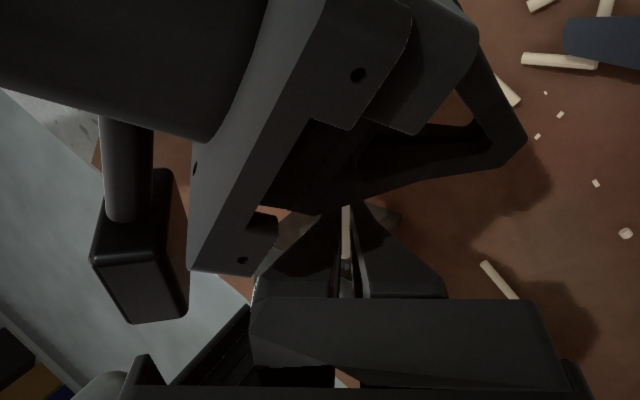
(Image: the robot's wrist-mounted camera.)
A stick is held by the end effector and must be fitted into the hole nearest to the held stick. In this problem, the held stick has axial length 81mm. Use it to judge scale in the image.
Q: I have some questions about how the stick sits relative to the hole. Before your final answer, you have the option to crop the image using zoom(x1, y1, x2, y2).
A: zoom(300, 190, 400, 290)
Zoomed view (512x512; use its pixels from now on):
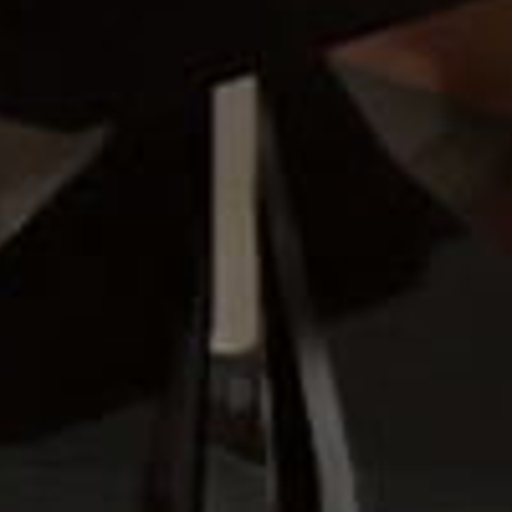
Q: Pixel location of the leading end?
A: [227, 340]
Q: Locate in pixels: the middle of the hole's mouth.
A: [217, 391]
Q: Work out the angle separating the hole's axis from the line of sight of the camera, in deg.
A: 51.7 degrees
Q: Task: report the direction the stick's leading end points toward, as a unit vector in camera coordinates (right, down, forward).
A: [0.02, 0.85, 0.53]
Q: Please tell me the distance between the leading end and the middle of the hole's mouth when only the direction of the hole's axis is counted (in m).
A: 0.0025 m
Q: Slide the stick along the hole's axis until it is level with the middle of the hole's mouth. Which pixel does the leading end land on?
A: [223, 363]
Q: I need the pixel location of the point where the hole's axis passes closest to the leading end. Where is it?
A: [221, 368]
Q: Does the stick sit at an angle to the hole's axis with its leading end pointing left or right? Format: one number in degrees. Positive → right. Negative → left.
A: +7.6
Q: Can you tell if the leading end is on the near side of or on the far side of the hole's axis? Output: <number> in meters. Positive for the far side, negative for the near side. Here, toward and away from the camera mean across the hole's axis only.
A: +0.0041
